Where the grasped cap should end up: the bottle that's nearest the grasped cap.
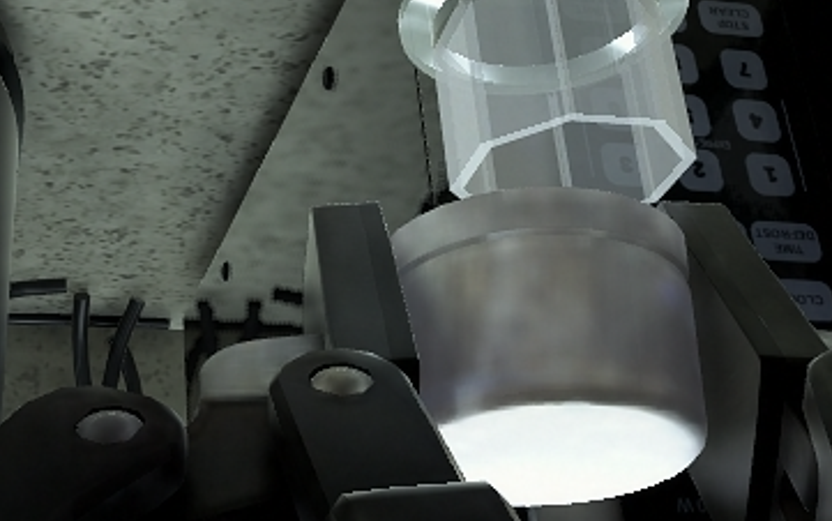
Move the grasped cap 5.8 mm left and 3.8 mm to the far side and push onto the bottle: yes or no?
No. That move goes the wrong way. Tilt the grasped cap's tail end 3° right, pivoting on its leading end. Shift the grasped cap 5.8 mm right and 3.8 mm to the far side. Then slide it straight on.
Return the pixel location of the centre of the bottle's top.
[572, 174]
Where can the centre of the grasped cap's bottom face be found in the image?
[529, 254]
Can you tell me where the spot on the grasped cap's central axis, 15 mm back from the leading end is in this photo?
[541, 392]
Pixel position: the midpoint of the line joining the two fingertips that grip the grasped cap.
[511, 286]
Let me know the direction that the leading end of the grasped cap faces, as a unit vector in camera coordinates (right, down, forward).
[-0.02, -0.87, 0.50]
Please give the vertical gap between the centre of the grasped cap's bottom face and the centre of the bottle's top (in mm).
10.3
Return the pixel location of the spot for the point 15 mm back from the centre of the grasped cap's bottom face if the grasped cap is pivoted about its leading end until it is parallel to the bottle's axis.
[550, 392]
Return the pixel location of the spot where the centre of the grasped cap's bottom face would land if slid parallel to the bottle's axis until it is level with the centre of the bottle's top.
[515, 167]
